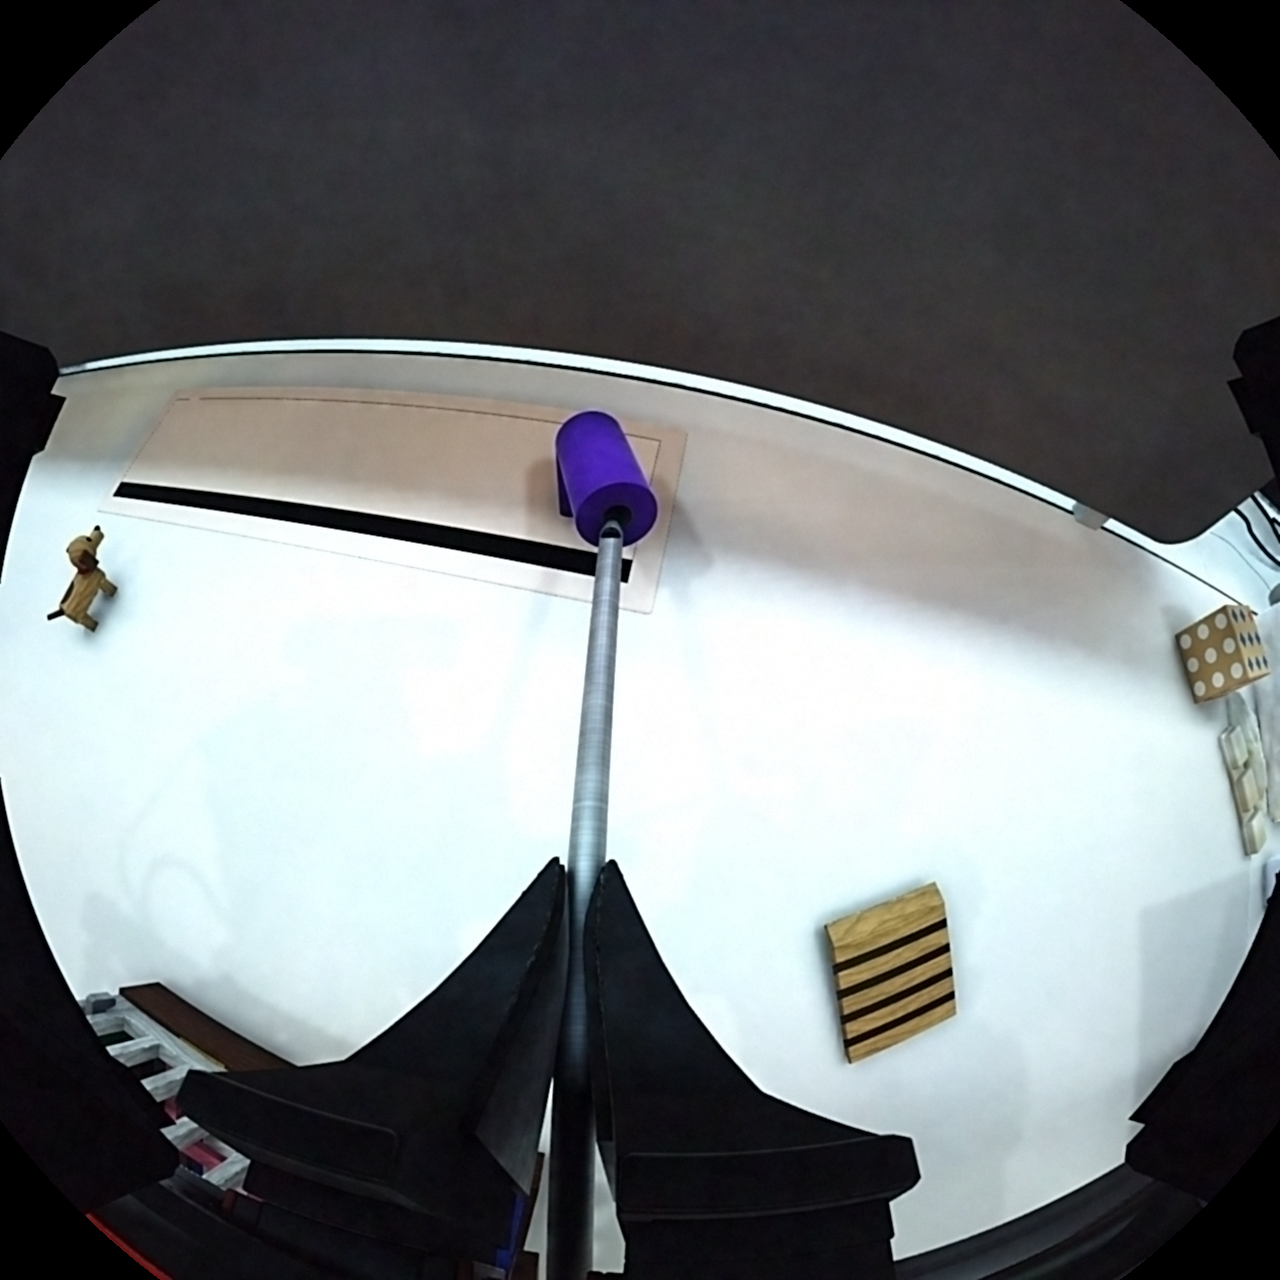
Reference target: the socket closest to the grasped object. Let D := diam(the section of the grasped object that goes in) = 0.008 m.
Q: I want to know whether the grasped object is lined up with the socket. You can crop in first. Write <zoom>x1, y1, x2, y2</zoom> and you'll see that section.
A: <zoom>560, 480, 660, 580</zoom>
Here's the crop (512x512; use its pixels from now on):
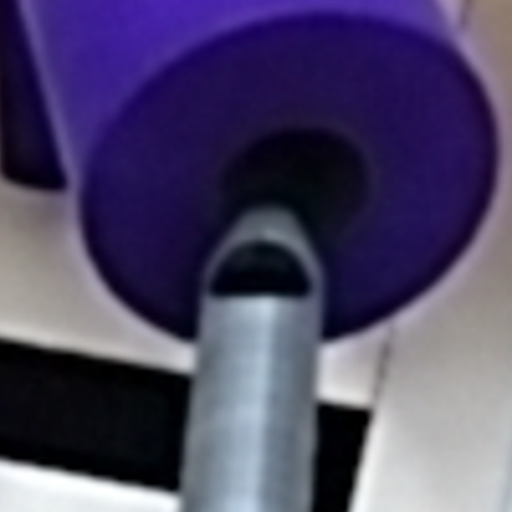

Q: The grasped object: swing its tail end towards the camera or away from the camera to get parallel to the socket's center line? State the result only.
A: Away

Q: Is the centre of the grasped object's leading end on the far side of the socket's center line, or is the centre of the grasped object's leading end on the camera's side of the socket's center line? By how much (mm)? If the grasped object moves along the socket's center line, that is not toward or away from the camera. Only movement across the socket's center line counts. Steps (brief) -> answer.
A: Leading end at (268, 230), socket at (294, 189)
Gap along the axis ≈ 1.2 mm
Pushed straight in, it lands at (265, 220)
Its miss has a component of 19.1 px away from the camera
Scale that way ≈ 11.4 px/mm
Offset = 19.1 / 11.4 = 1.7 mm
Answer: 1.7 mm to the far side
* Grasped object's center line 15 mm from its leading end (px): (257, 363)
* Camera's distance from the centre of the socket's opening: 19.3 cm
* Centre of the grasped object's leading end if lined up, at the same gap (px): (297, 200)
